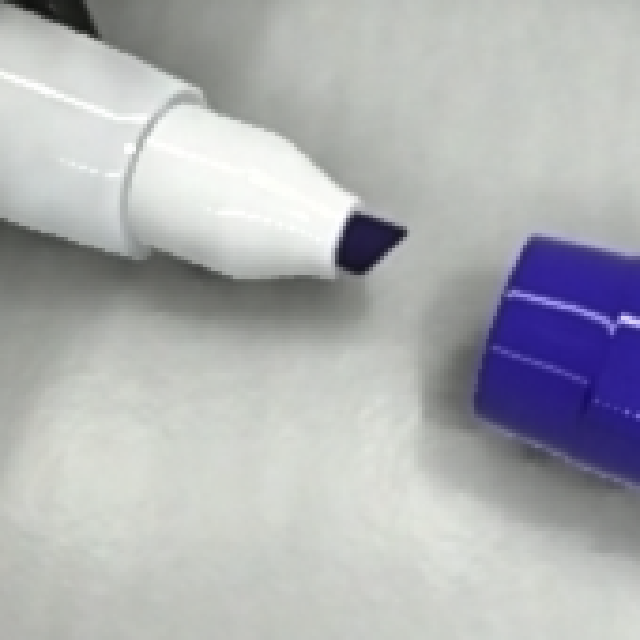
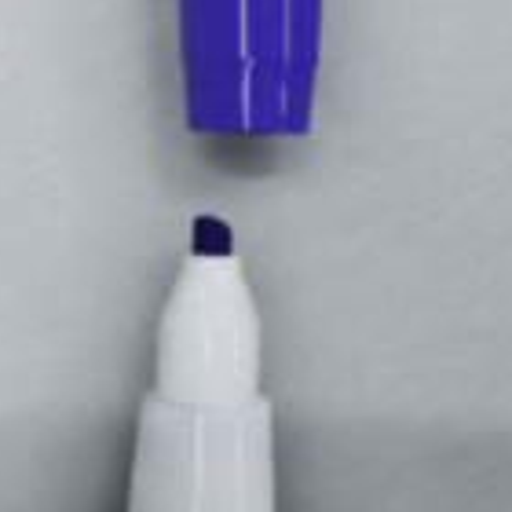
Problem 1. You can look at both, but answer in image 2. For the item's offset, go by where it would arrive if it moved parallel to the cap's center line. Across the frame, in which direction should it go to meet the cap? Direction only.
right
